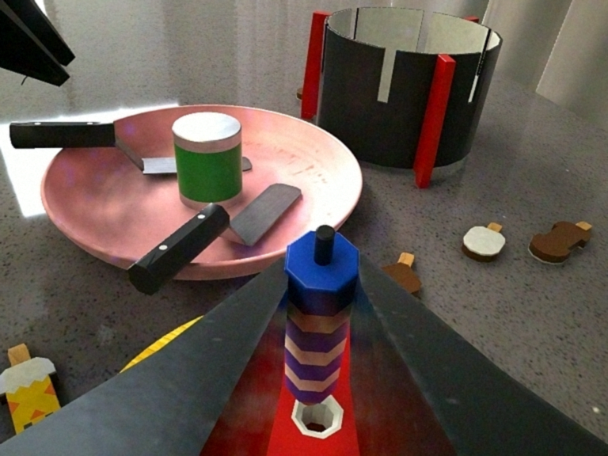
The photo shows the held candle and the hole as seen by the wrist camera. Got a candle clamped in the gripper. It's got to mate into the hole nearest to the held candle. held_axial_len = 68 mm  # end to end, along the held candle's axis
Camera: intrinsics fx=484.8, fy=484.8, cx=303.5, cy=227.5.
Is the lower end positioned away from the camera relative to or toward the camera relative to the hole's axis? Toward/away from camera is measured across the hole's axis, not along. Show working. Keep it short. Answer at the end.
Lower end at (309, 395), hole at (317, 413)
Gap along the axis ≈ 14.1 mm
Pushed straight in, it lands at (305, 425)
Its miss has a component of 13.3 px toward the camera
Scale that way ≈ 3.25 px/mm
Offset = 13.3 / 3.25 = 4.1 mm
Answer: toward
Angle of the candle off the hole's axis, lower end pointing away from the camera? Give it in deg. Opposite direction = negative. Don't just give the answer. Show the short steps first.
Lower end at (309, 395)
50 mm back along its center line: (319, 294)
If it were straight, that would be at (326, 243)
The difference has a component of 44.3 px toward the camera
At about 3.48 px/mm, that's 44.3 / 3.48 = 12.7 mm
Its back end leans asin(12.7 / 50) = 15° that way, so its lower end points away from the camera
Answer: 15
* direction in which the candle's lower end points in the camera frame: [-0.03, 0.63, 0.78]
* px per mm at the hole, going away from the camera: 3.2
